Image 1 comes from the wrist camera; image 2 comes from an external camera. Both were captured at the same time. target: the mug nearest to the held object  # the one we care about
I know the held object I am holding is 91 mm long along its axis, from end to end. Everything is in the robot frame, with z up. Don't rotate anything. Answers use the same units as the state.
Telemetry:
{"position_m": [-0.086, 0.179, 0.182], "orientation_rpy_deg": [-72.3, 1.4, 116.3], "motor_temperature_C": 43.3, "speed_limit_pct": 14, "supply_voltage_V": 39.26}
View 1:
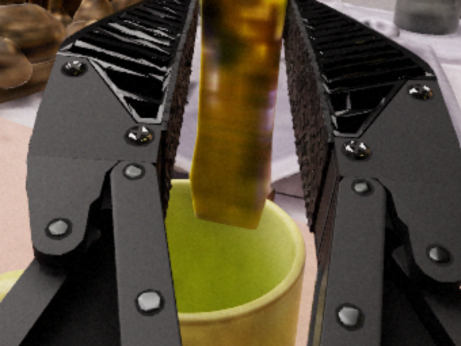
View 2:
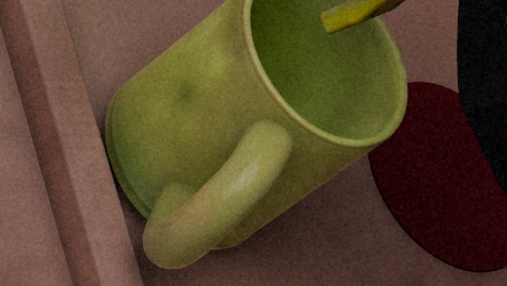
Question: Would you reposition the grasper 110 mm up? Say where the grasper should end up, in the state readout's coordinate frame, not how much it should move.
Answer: [-0.086, 0.179, 0.292]
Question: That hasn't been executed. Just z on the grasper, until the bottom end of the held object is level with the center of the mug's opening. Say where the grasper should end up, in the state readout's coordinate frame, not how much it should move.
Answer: [-0.086, 0.179, 0.179]
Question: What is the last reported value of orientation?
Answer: [-72.3, 1.4, 116.3]
